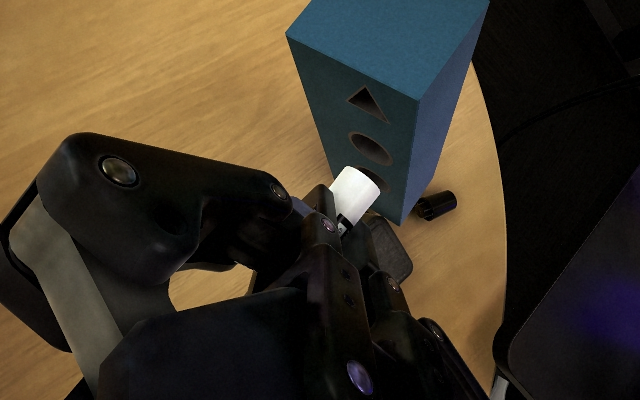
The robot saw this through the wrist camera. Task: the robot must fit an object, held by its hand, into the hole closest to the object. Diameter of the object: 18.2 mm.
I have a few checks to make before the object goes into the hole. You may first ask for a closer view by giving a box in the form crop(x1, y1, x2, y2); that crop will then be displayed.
crop(320, 110, 430, 220)
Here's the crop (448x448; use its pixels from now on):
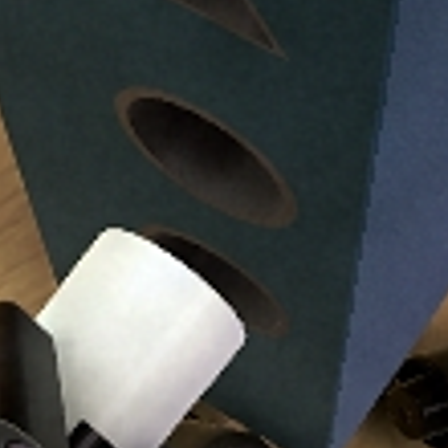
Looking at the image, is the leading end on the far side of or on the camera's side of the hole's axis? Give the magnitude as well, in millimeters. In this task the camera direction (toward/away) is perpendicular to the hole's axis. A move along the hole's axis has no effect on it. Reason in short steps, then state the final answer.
Leading end at (175, 284), hole at (204, 159)
Gap along the axis ≈ 14.3 mm
Pushed straight in, it lands at (252, 175)
Its miss has a component of 14.5 px towards the camera
Scale that way ≈ 3.42 px/mm
Offset = 14.5 / 3.42 = 4.2 mm
So: 4.2 mm to the camera's side
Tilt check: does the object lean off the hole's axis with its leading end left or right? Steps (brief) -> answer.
Leading end at (175, 284)
10 mm back along its center line: (115, 360)
If it were straight, that would be at (119, 362)
The difference has a component of 5.1 px left
At about 9.93 px/mm, that's 5.1 / 9.93 = 0.5 mm
Its back end leans asin(0.5 / 10) = 3° that way, so its leading end points right
So: right
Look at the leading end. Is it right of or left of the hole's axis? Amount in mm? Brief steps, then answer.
Leading end at (175, 284), hole at (204, 159)
Gap along the axis ≈ 14.3 mm
Pushed straight in, it lands at (252, 175)
Its miss has a component of 48.9 px right
Scale that way ≈ 9.54 px/mm
Offset = 48.9 / 9.54 = 5.1 mm
So: 5.1 mm right
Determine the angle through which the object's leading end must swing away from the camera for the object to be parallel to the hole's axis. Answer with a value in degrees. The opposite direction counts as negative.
2
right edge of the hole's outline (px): (280, 212)
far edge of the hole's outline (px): (187, 185)
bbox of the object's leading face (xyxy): [105, 226, 247, 341]
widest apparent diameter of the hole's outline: 185 px
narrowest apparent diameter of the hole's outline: 66 px
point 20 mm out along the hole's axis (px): (97, 307)
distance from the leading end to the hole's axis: 6.7 mm
